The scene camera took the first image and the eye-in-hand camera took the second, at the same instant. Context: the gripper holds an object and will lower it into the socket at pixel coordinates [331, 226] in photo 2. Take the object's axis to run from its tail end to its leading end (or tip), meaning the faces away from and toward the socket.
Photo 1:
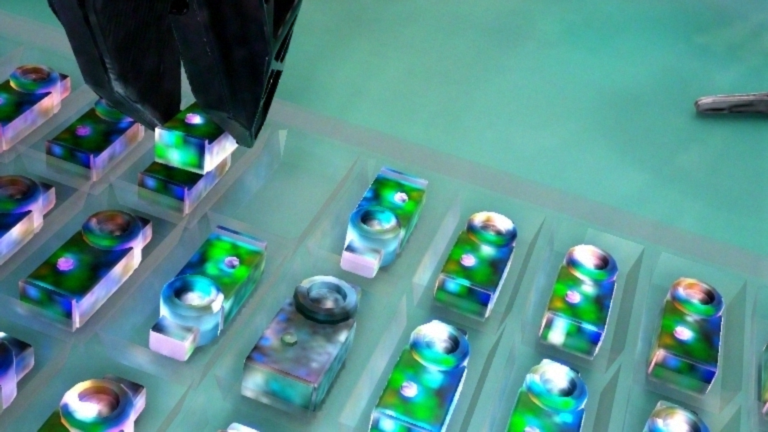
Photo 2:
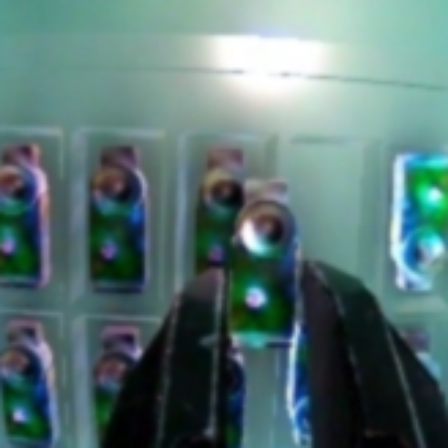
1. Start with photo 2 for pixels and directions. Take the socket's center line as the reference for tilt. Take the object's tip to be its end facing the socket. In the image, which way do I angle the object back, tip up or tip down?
Tip up
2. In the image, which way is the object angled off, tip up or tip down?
Tip down
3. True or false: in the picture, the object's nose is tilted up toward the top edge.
False
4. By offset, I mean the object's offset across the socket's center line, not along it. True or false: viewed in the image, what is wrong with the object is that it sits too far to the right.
False
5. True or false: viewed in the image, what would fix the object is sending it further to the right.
True
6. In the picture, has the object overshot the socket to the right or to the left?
It has overshot to the left.
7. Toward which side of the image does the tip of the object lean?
Right
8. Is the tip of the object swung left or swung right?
It's swung right.
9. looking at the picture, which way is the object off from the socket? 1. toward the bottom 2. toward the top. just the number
1
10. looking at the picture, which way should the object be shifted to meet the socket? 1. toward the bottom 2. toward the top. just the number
2
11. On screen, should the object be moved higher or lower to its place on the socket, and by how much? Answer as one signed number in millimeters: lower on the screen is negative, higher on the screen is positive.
+5.7 mm
